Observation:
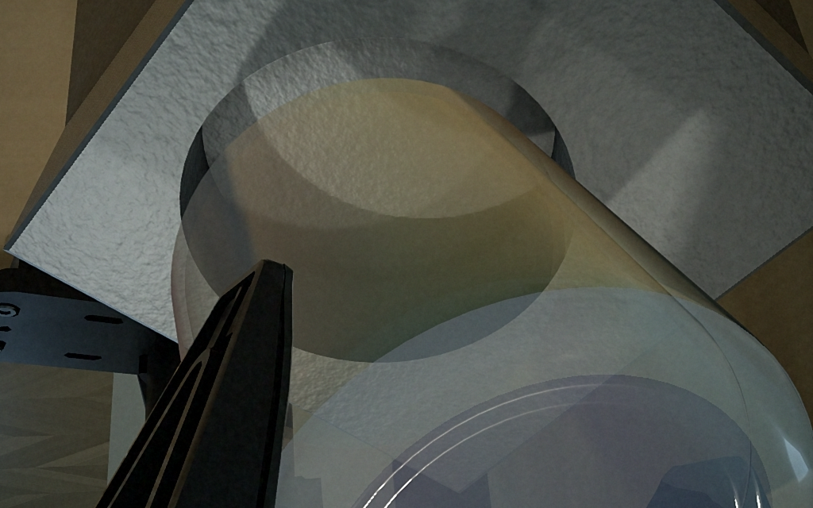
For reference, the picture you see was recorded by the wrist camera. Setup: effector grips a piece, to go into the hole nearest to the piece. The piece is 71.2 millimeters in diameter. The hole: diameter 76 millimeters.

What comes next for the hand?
Swing the piece's back end 13° to the left and 15° away from the viewer, pivoting on its leading end. Then slide it straight in.
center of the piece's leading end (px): [377, 277]
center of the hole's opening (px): [379, 220]
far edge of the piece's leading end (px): [388, 444]
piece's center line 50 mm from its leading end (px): [463, 431]
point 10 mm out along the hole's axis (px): [379, 251]
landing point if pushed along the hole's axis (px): [377, 216]
